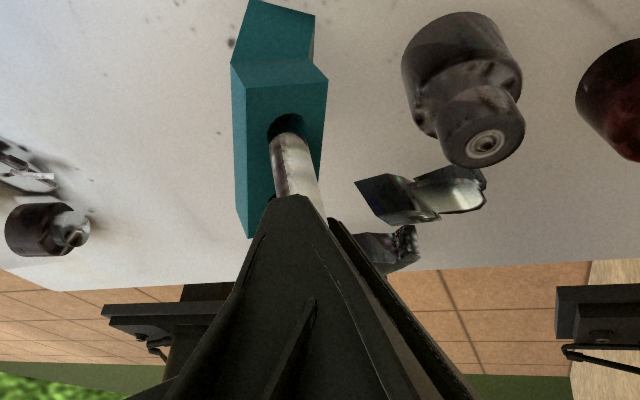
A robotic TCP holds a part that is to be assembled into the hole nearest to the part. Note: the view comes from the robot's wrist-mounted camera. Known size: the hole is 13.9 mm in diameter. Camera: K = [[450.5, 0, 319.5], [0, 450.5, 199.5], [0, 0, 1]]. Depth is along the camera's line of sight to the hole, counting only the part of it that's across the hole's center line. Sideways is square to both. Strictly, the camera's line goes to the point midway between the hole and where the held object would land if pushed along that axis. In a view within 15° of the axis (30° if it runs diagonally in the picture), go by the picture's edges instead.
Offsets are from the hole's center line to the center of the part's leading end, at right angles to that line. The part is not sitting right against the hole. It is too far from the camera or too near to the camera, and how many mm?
Too far from the camera, by 1.4 mm.
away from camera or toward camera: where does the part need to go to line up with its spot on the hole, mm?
toward camera, 1.4 mm
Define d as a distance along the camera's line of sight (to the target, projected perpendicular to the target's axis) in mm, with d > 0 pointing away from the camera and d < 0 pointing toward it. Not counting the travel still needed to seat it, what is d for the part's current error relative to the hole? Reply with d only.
1.4
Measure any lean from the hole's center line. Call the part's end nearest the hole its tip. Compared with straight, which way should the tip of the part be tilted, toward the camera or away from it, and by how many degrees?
Away from the camera, 4°
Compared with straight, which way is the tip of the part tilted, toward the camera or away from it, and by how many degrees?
Toward the camera, 4°
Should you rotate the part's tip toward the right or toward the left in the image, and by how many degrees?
Toward the left, 13°
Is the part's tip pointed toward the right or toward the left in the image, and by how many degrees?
Toward the right, 13°
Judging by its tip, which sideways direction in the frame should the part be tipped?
Left
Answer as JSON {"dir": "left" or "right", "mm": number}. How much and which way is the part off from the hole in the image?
{"dir": "left", "mm": 2.0}
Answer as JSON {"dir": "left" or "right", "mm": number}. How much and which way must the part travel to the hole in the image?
{"dir": "right", "mm": 2.0}
